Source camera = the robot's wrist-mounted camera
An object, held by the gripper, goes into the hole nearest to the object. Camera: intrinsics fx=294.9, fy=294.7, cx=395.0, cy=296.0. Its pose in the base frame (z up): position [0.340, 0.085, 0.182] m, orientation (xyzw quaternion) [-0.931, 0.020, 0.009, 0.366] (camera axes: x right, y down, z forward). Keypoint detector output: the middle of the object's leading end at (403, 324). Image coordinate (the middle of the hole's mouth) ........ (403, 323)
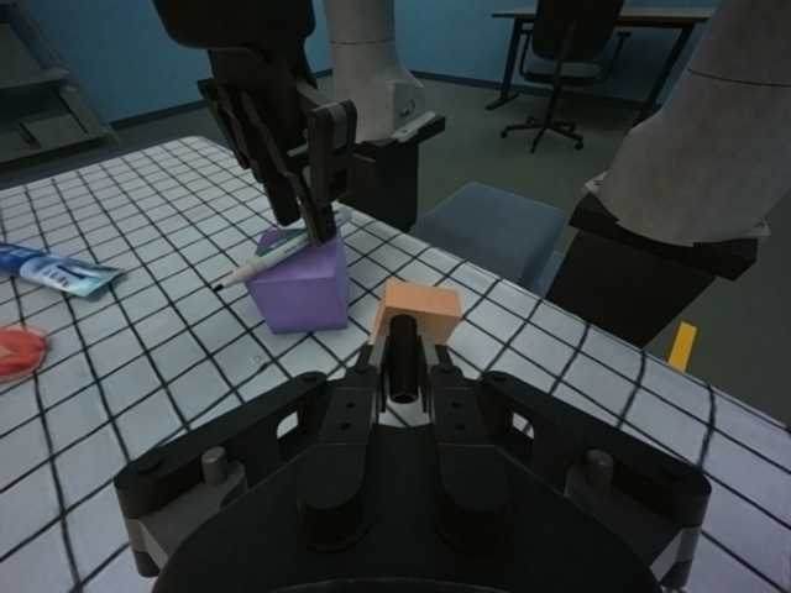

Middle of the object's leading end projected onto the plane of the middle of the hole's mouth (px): (403, 316)
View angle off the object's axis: 54 deg

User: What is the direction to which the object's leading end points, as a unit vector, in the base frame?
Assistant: [0.04, 1.00, 0.03]
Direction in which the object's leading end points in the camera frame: [0.01, -0.75, 0.66]

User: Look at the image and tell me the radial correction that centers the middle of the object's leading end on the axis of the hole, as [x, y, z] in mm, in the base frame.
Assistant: [-0.2, 0.0, -6.0]

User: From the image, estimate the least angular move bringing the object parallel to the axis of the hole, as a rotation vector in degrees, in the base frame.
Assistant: [-2, 0, 0]
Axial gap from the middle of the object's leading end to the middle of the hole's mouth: 0.52 cm

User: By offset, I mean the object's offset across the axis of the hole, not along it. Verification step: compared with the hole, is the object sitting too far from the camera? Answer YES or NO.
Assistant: NO
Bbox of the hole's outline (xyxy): [388, 314, 417, 331]

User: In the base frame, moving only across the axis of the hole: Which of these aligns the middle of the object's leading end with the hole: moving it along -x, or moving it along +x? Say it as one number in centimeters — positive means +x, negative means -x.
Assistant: -0.02
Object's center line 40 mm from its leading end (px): (403, 396)
